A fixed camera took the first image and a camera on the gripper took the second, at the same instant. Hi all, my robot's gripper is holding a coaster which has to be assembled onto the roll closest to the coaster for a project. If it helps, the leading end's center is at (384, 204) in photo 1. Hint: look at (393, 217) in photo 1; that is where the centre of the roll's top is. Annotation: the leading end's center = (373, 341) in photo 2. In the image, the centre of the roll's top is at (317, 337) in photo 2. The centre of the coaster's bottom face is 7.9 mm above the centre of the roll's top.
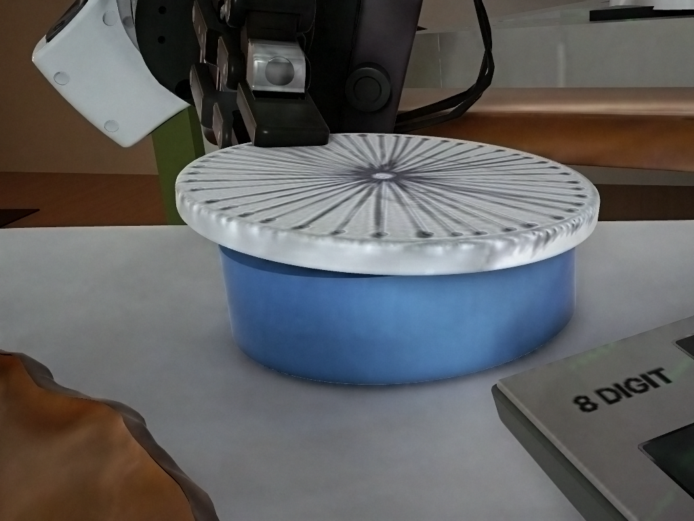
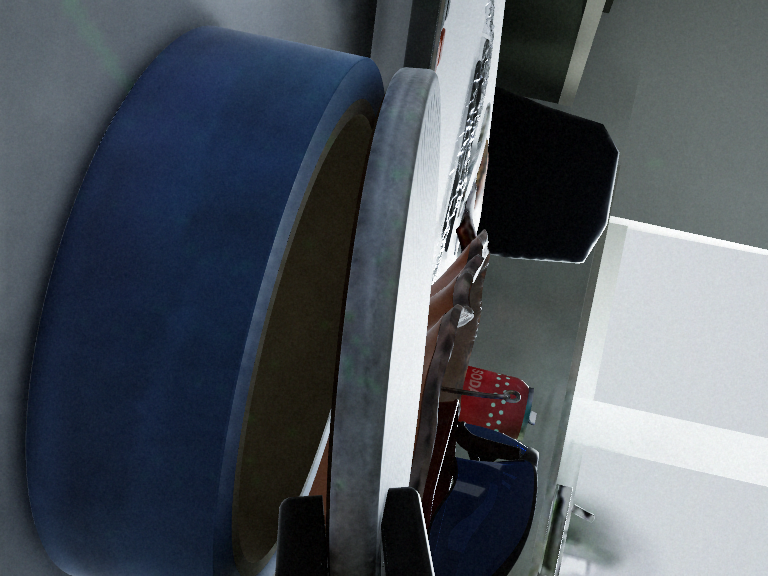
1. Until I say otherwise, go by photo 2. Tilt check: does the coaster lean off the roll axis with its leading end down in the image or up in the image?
down
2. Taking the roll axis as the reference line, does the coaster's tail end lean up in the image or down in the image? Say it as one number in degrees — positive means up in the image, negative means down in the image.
8
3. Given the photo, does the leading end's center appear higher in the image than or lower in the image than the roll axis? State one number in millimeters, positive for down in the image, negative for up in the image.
-2
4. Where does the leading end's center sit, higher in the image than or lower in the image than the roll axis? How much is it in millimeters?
higher, 2 mm
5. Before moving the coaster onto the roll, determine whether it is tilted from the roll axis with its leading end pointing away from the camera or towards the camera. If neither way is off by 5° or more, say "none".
none
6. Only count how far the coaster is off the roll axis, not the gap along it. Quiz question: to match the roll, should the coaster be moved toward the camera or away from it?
Toward it
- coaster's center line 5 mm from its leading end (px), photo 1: (385, 185)
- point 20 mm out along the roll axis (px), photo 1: (387, 145)
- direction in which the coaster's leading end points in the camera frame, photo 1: [-0.02, 0.93, 0.35]
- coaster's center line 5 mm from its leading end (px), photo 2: (399, 344)
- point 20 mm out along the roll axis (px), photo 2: (429, 364)
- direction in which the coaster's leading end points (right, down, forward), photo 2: [-0.99, -0.10, 0.10]
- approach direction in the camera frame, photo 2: [-0.97, -0.23, 0.12]
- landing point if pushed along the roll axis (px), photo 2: (334, 331)
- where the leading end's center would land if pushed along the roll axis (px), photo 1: (387, 234)
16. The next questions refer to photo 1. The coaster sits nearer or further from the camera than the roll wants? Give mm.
Nearer, 16 mm.
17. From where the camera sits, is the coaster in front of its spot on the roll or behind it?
in front
